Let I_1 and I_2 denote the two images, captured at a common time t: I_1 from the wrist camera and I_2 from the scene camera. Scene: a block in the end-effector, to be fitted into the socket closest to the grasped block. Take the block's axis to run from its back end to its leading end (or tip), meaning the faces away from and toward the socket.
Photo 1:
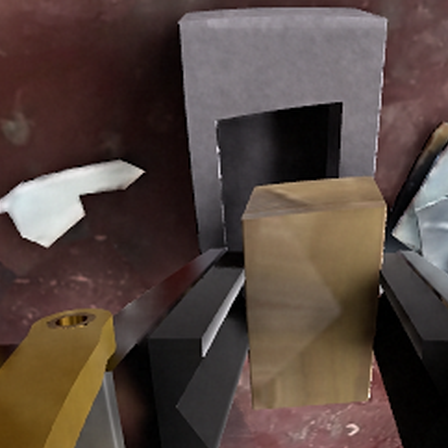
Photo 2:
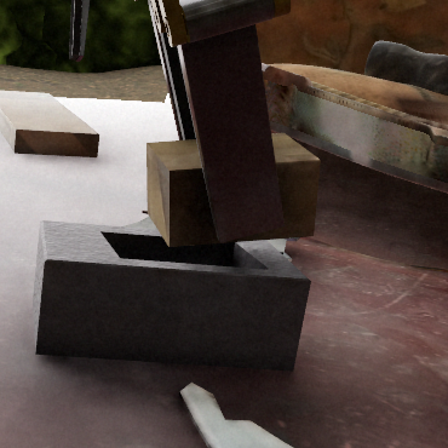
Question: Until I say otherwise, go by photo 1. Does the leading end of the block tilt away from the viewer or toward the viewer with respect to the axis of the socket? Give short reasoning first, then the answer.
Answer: If it were straight, the block would be seen about 34° from end-on
It's seen about 23° from end-on
Its back end leans 34 - 23 = 11° toward the viewer, so its leading end points away from the viewer
Answer: away

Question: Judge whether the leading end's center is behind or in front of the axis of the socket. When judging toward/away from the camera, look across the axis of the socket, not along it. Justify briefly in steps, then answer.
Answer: Photo 1: leading end at (311, 268), socket at (280, 201)
Photo 2: leading end at (226, 224), socket at (181, 249)
Let g be the gap along the axis, d the offset away from photo 1's camera, and s the offset to the right in photo 1
s ≈ 3.1 mm
In photo 1 it looks 20.2 mm out along the axis: 0.44 g + 0.9 d - 0.02 s = 20.2
In photo 2 it looks 11.4 mm out along the axis: 0.96 g + 0.13 d + 0.24 s = 11.4
Solving: g = 8.6 mm, d = 18.3 mm
Answer: behind

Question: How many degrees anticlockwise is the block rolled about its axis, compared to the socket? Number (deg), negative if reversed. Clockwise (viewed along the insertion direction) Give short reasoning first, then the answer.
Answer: Across its leading end, its midline runs from (257, 268) to (365, 270)
Matched to the socket, that would run from (257, 269) to (365, 269)
So it's rolled about 1° clockwise
Answer: -1

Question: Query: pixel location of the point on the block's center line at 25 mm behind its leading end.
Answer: (311, 312)

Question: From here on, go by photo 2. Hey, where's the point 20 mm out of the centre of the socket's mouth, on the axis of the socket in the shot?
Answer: (189, 195)

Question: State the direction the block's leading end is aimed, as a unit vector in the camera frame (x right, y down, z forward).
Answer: [0.06, 0.90, 0.44]

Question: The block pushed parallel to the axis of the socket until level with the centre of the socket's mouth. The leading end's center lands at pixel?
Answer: (222, 247)

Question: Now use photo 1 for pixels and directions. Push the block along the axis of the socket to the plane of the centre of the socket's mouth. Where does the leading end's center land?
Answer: (306, 252)
